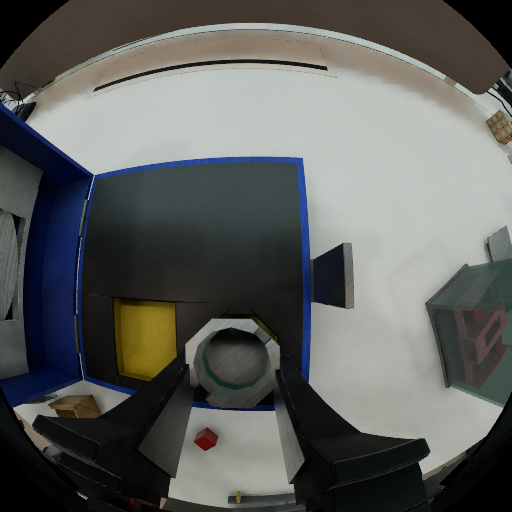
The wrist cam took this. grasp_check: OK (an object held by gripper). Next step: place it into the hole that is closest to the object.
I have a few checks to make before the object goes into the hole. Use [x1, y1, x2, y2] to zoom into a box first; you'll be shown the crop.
[180, 280, 310, 410]
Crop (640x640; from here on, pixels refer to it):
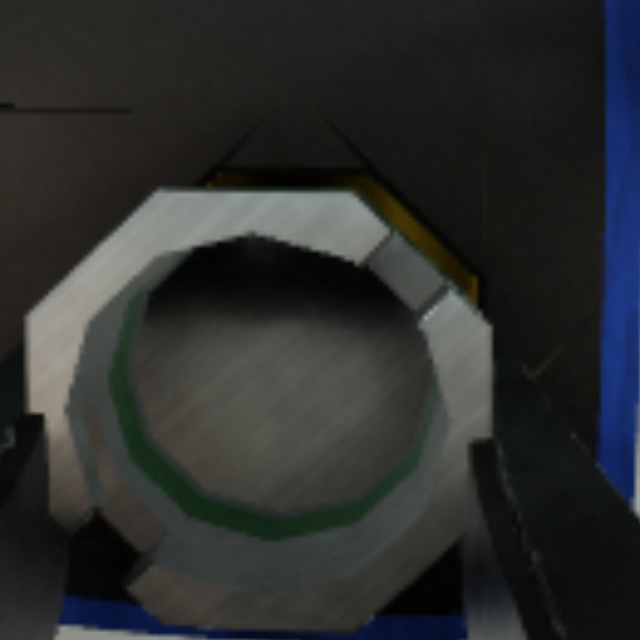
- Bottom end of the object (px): x=283, y=365
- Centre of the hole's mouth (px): x=292, y=352
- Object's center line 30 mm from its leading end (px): x=253, y=421
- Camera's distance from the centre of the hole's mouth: 13.3 cm
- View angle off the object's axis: 11°
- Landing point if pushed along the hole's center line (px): x=287, y=351
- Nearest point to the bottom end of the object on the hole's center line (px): x=288, y=367
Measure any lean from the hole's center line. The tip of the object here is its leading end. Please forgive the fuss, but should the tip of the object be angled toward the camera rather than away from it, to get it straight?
Yes
